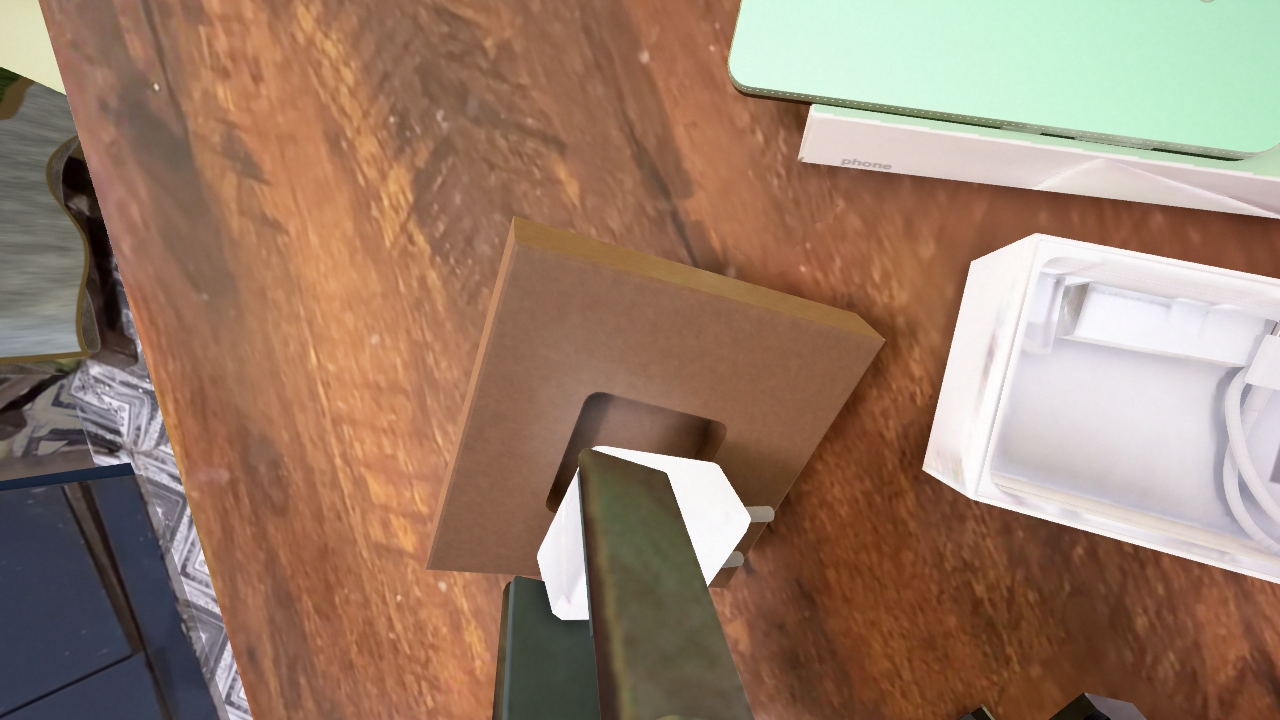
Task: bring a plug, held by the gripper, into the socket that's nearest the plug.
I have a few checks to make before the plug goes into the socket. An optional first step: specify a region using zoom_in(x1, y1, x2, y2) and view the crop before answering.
zoom_in(450, 280, 800, 630)
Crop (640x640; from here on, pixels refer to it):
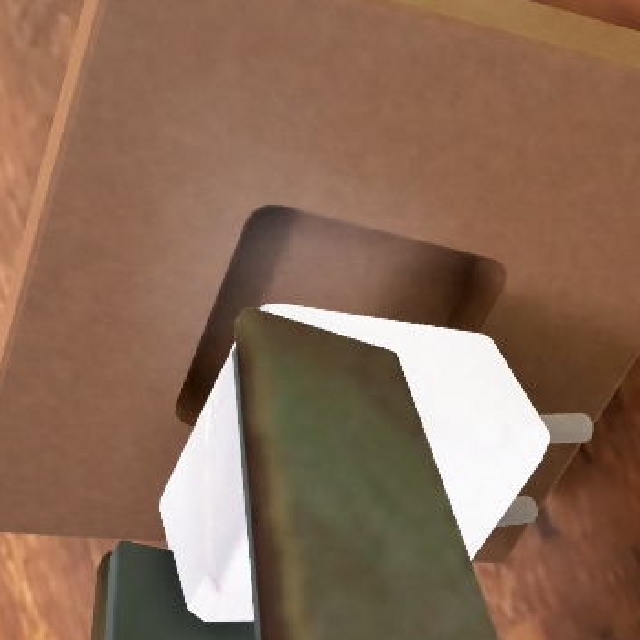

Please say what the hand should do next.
Tilt the plug's back end 7° left and 5° closer to the camera, pivoting on its leading end. Roll it 3° counterclockwise, as seen from its back end. Shift the plug 5.3 mm right. Then push it straight in.
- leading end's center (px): [325, 416]
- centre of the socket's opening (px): [340, 344]
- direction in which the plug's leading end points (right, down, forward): [-0.32, -0.57, 0.75]
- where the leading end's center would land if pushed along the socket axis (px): [309, 351]
